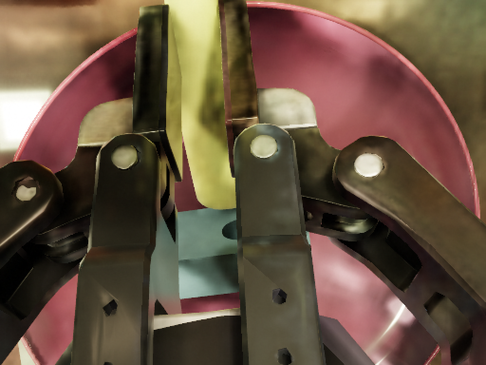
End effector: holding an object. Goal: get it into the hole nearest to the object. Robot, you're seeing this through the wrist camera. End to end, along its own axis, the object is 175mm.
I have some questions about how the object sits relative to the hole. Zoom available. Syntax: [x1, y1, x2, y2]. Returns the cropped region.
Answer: [100, 20, 380, 300]
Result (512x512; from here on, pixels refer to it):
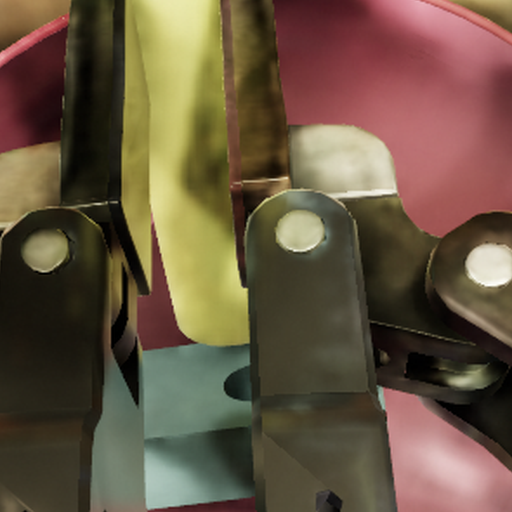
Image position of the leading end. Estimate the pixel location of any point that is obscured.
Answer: [234, 339]
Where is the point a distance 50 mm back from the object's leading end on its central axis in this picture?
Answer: [200, 146]
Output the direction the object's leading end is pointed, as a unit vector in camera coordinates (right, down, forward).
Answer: [0.08, 0.63, 0.77]
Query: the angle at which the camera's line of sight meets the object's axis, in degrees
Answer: 37 degrees
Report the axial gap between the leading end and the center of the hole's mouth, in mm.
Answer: 3.0 mm
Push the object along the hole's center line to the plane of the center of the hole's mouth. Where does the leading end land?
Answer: [236, 349]
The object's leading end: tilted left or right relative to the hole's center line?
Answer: left
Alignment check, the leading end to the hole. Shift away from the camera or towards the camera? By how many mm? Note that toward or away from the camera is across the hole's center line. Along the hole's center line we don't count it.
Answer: towards, 9.8 mm
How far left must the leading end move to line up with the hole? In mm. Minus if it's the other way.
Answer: -6.4
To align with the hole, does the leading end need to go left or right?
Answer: right
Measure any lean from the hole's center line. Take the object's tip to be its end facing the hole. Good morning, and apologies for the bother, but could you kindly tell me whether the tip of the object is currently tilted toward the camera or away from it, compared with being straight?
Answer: Away
